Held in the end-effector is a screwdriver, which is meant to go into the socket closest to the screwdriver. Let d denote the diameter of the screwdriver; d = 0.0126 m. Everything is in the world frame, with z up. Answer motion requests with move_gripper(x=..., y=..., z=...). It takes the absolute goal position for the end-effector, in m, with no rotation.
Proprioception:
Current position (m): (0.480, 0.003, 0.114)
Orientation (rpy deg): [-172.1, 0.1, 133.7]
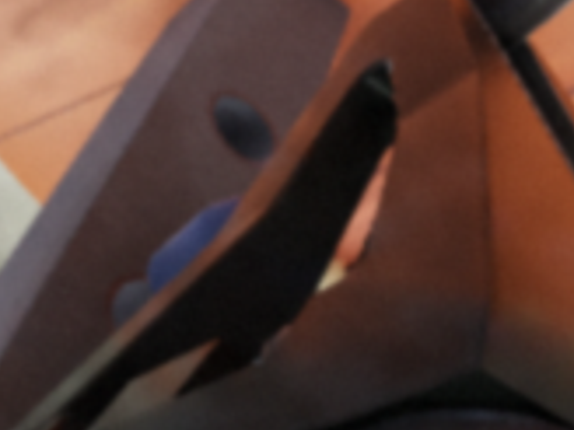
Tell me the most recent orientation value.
[-172.1, 0.1, 133.7]
